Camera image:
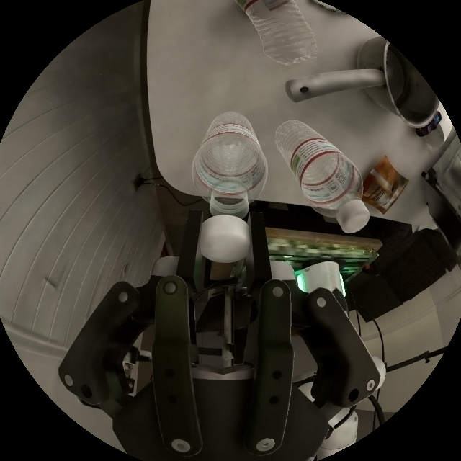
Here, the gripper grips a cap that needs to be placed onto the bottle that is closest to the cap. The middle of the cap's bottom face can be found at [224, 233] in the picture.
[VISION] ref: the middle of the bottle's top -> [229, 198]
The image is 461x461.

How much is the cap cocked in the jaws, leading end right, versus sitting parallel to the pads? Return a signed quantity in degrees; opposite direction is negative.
0
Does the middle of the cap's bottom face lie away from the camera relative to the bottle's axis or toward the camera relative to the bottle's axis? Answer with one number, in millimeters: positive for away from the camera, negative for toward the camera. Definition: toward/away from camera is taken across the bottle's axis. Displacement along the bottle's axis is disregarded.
1.9
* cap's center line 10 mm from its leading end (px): [224, 248]
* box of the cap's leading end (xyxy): [199, 214, 250, 248]
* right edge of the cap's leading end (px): [250, 234]
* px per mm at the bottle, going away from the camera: 1.2
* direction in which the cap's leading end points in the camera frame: [0.00, -0.75, 0.67]
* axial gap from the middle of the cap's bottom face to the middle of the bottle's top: 29.0 mm
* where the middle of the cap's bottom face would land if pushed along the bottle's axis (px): [226, 200]
